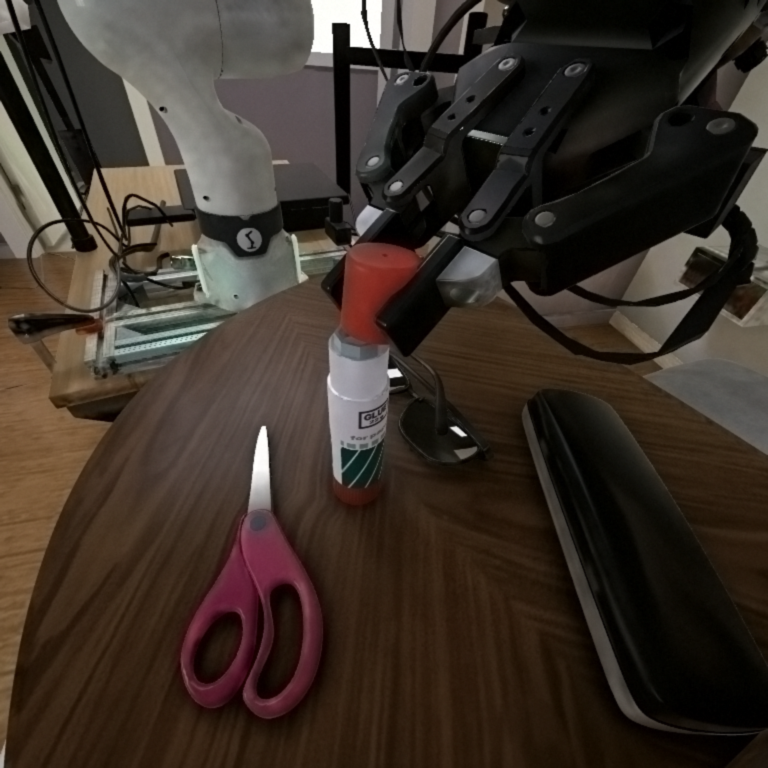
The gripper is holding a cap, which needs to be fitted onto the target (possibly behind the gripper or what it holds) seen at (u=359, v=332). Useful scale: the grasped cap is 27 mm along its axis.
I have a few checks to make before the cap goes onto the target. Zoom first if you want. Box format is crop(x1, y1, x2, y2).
crop(300, 240, 440, 380)
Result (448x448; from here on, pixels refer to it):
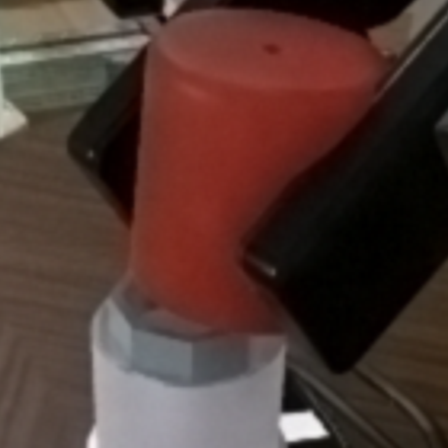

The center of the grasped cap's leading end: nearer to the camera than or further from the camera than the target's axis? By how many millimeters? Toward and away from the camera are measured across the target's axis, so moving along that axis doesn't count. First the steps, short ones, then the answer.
Bottom at (243, 274), target at (189, 295)
Gap along the axis ≈ 3.4 mm
Pushed straight on, it lands at (242, 298)
Its miss has a component of 1.5 px nearer to the camera
Scale that way ≈ 4.8 px/mm
Offset = 1.5 / 4.8 = 0.3 mm
So: 0.3 mm nearer

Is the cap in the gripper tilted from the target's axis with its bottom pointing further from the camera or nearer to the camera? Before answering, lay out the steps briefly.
If it were straight, the cap would be seen about 57° from end-on
It's seen about 61° from end-on
Its back end leans 61 - 57 = 4° further from the camera, so its bottom points nearer to the camera
So: Nearer

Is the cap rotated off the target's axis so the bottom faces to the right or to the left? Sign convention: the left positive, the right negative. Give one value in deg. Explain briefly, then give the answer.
Bottom at (243, 274)
20 mm back along its center line: (267, 109)
If it were straight, that would be at (251, 112)
The difference has a component of 15.7 px to the right
At about 9.5 px/mm, that's 15.7 / 9.5 = 1.7 mm
Its back end leans asin(1.7 / 20) = 5° that way, so its bottom points to the left
So: 5

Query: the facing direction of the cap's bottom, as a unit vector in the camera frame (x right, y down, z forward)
[-0.14, 0.78, 0.61]
